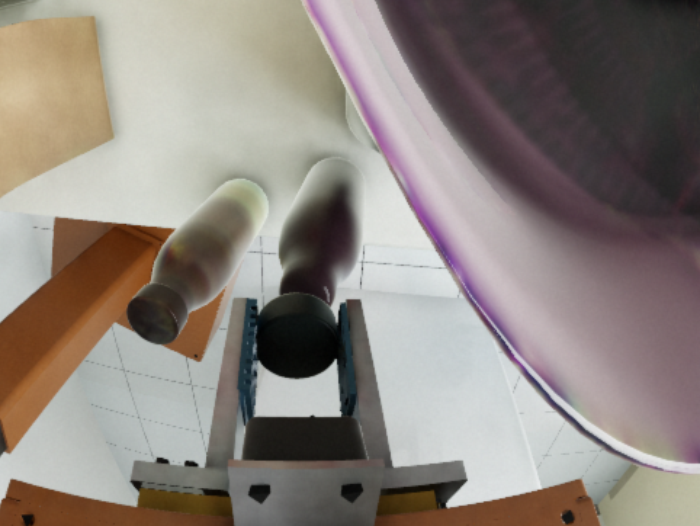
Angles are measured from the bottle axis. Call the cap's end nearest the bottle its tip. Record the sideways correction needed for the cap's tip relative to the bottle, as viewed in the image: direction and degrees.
Right, 9°

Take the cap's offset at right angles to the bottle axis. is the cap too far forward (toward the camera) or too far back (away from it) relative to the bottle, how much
too far forward, 6.5 mm
